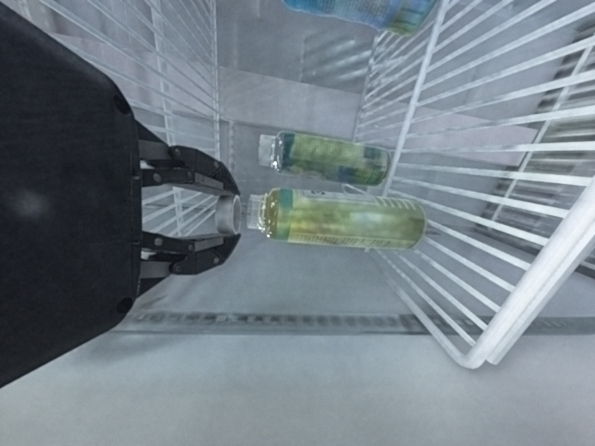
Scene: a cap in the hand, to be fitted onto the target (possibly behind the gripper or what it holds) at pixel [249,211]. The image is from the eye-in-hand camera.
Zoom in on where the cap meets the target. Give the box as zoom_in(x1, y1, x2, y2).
zoom_in(180, 160, 280, 260)
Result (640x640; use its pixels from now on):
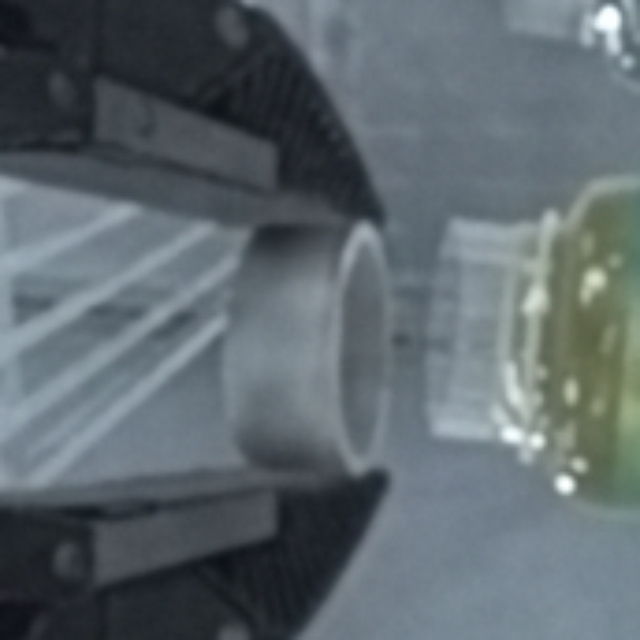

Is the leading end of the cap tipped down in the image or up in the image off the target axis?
Up

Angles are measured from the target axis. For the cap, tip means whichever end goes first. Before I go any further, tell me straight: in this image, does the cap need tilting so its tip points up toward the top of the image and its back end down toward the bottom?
No

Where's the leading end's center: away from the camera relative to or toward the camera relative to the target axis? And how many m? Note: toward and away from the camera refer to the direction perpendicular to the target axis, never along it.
Can't tell exactly from this view: somewhere between 0.0040 m toward and 0.0140 m away. A closer look or another angle would help.

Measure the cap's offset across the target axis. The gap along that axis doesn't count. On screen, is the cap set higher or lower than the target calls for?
lower

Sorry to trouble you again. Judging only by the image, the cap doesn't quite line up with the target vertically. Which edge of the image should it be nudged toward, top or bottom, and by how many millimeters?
Top, 4.7 mm

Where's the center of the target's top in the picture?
[444, 327]

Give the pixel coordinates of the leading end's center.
[365, 350]

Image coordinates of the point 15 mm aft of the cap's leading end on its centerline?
[266, 346]

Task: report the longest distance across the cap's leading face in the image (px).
252 px

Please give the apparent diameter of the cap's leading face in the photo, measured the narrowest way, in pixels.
55 px

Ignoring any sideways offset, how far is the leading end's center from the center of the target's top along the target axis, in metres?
0.0122 m

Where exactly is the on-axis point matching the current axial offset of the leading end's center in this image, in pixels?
[365, 319]
